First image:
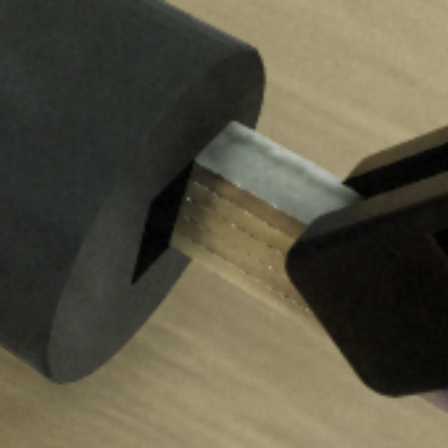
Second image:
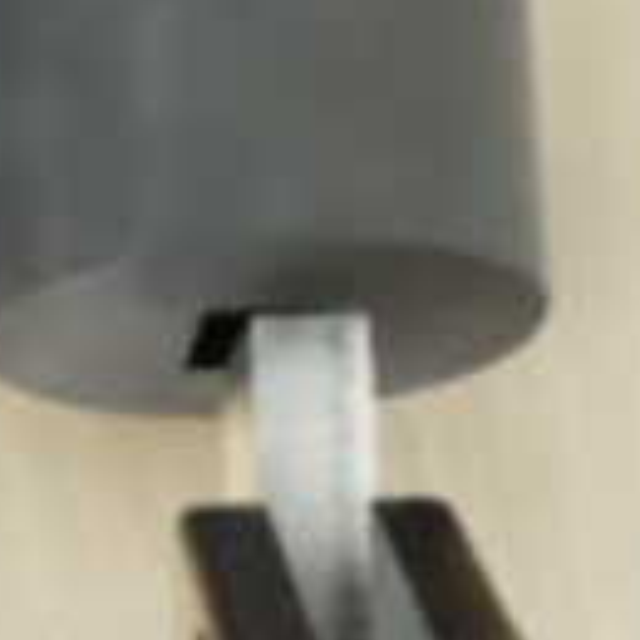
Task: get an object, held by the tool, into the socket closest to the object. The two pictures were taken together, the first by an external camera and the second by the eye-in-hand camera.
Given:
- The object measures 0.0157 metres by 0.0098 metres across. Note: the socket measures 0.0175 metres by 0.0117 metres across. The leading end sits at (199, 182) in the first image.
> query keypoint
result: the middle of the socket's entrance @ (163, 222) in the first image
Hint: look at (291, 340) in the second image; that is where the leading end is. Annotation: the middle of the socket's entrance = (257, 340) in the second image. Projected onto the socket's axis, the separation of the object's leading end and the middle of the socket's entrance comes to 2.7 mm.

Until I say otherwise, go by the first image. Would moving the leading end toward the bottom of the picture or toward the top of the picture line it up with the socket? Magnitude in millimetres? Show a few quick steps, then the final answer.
Leading end at (199, 182), socket at (163, 222)
Gap along the axis ≈ 2.7 mm
Pushed straight in, it lands at (181, 172)
Its miss has a component of 52.0 px toward the top of the picture
Scale that way ≈ 7.56 px/mm
Offset = 52.0 / 7.56 = 6.9 mm
Final answer: down, 6.9 mm

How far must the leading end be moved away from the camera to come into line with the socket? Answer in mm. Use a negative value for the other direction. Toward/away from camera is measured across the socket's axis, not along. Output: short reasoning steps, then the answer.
The first image: leading end at (199, 182), socket at (163, 222)
The second image: leading end at (291, 340), socket at (257, 340)
Let g be the gap along the axis, d the offset away from the first image's camera, and s the offset downward in the first image
s ≈ -6.9 mm
In the first image it looks 1.2 mm out along the axis: 0.96 g + 0.27 d + 0.01 s = 1.2
In the second image it looks 2.9 mm across the axis (right is positive): 0.56 d - 0.83 s = 2.9
Solving: g = 2.7 mm, d = -5.0 mm
Final answer: +5.0

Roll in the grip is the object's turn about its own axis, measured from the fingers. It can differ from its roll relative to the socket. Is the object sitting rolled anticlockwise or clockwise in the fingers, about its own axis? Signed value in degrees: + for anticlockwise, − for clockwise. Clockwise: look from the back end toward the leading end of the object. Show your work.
Across its leading end, its midline runs from (186, 224) to (212, 136)
Square in the fingers, that would run from (188, 222) to (210, 138)
So it's rolled about 2° clockwise
Final answer: -2

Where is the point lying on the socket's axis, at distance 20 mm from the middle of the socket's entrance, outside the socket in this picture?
(292, 299)

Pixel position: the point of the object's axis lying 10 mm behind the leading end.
(265, 220)

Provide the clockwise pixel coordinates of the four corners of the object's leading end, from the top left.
(191, 156), (231, 118), (205, 205), (167, 243)

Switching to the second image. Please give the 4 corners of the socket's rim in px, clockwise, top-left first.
(205, 310), (339, 307), (303, 368), (182, 370)

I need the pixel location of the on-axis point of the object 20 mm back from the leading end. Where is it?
(302, 566)

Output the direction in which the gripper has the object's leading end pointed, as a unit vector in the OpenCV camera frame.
[-0.02, -0.99, 0.15]

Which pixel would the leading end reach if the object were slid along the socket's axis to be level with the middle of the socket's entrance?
(289, 310)
